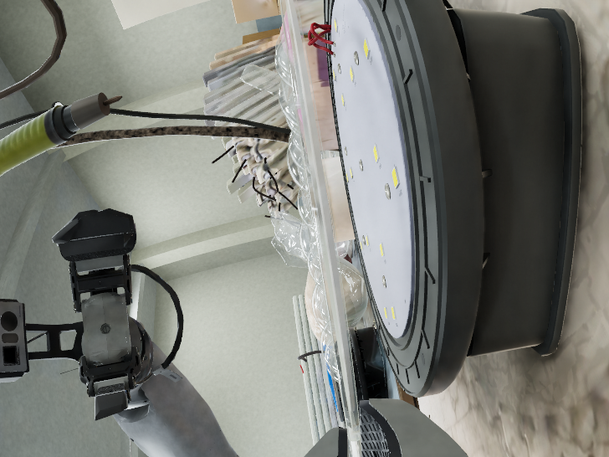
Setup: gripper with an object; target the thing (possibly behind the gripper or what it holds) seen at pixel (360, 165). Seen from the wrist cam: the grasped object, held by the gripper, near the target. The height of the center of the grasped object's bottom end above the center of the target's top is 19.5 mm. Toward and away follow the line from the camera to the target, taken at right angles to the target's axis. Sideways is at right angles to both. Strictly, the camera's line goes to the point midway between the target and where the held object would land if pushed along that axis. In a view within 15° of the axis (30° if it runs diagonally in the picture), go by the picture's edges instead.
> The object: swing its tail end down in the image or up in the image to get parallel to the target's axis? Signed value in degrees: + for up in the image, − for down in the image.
-2
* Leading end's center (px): (321, 204)
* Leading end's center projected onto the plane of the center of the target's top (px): (366, 197)
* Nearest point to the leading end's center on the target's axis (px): (315, 172)
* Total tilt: 2°
